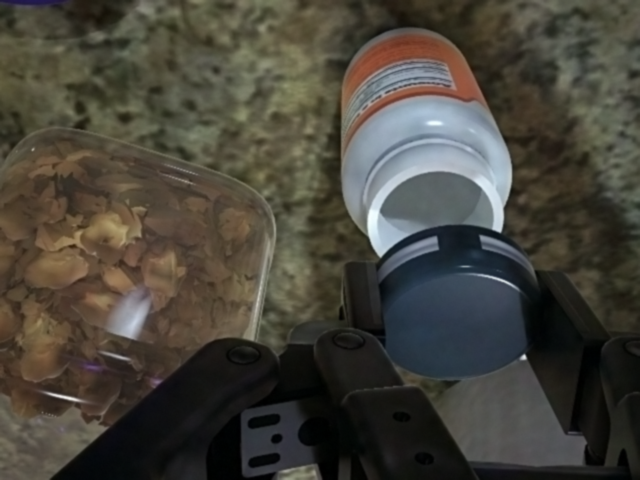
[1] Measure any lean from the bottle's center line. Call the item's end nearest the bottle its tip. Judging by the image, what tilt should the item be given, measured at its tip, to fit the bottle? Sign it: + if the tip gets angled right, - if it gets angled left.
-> -3°
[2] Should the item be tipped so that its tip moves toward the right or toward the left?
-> Its tip should move toward the left.
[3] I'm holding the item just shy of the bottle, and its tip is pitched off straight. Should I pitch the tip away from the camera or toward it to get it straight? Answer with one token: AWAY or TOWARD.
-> AWAY
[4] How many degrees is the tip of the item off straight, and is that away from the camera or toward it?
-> 9°, toward the camera
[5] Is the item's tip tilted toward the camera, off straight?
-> Yes.
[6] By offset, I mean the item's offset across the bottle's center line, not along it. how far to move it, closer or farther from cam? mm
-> closer, 2.5 mm
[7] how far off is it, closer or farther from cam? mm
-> farther, 2.5 mm
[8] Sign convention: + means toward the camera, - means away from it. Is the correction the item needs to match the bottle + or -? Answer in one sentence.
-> The correction is +.
